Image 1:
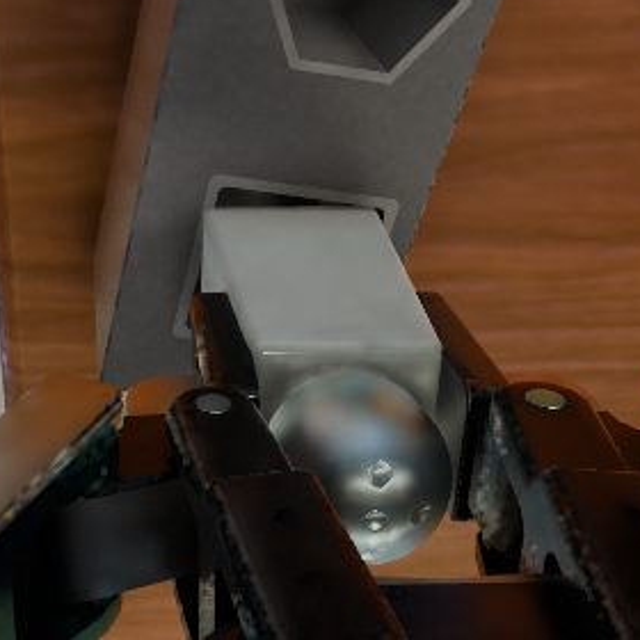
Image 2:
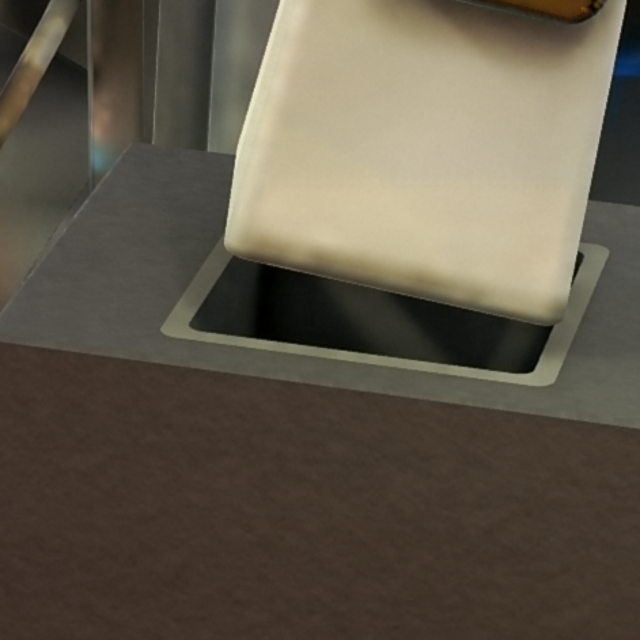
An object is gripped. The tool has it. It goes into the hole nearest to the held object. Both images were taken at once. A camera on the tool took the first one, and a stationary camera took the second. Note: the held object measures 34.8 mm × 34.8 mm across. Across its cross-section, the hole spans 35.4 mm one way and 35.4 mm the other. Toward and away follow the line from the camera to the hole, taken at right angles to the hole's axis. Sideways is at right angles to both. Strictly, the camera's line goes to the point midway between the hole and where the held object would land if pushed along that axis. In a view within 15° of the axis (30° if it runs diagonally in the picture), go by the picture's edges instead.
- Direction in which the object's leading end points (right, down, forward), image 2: [-0.22, 0.92, 0.33]

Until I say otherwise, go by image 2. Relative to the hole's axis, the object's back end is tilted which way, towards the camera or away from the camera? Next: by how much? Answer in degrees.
3° away

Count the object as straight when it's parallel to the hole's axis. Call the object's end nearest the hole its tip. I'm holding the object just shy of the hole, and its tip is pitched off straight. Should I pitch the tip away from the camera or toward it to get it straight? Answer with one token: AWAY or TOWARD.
AWAY
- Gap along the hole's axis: 5.2 mm
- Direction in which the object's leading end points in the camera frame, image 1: [0.01, -0.33, 0.94]
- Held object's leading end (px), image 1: (285, 284)
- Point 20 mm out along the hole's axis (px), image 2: (404, 107)
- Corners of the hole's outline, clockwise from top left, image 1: (220, 185), (387, 209), (339, 347), (184, 329)
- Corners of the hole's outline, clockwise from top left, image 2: (262, 209), (586, 251), (532, 376), (184, 329)
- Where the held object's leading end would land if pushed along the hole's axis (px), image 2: (389, 287)
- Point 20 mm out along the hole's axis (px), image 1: (302, 324)

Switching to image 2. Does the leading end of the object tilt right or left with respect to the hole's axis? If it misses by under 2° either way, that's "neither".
Left

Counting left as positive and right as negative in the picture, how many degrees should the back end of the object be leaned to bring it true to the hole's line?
9°
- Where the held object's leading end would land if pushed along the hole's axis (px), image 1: (280, 271)
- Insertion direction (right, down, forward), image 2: [-0.06, 0.92, 0.39]
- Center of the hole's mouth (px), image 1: (282, 270)
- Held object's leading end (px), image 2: (393, 241)
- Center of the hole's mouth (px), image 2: (391, 289)

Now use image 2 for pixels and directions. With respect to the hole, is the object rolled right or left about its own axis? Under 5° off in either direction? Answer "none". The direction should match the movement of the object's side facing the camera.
Right

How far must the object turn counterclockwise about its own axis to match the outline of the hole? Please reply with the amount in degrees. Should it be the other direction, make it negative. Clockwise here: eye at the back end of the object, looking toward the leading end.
-10

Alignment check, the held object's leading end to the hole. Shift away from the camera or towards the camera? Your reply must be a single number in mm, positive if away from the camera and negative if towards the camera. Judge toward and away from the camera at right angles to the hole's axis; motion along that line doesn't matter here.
-0.4
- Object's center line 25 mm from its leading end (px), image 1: (305, 337)
